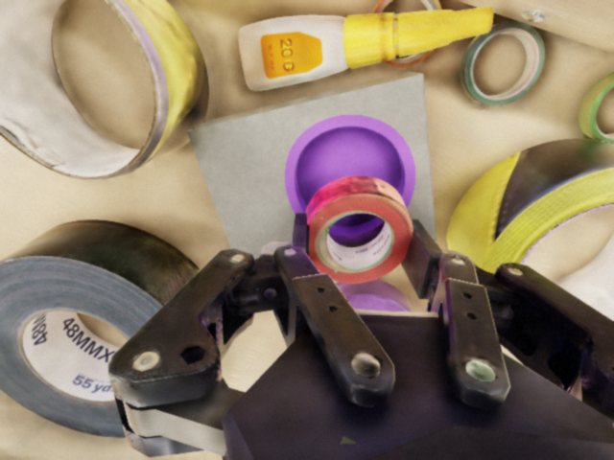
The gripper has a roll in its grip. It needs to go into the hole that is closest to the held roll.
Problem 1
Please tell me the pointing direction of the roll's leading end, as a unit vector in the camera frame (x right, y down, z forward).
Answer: [0.00, -0.58, 0.81]

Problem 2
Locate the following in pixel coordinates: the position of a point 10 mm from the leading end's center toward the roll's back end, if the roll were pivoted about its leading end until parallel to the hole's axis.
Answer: x=355, y=231

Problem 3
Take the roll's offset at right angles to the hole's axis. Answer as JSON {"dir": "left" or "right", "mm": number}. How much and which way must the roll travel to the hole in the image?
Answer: {"dir": "left", "mm": 1.0}

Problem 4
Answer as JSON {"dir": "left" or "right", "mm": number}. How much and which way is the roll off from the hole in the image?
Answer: {"dir": "right", "mm": 1.0}

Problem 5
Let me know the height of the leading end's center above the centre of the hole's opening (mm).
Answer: 5.3

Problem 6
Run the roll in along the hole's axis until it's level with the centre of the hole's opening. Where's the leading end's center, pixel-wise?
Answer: x=353, y=217

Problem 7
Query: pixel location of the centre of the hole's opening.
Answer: x=348, y=185

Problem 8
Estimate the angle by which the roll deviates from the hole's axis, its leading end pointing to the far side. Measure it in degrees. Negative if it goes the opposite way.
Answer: -9

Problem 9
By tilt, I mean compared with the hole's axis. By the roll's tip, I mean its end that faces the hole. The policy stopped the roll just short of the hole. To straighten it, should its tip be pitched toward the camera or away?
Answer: Its tip should be pitched away from the camera.

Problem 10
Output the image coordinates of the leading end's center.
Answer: x=354, y=222

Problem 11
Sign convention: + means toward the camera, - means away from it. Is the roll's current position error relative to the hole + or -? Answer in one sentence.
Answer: The error is -.
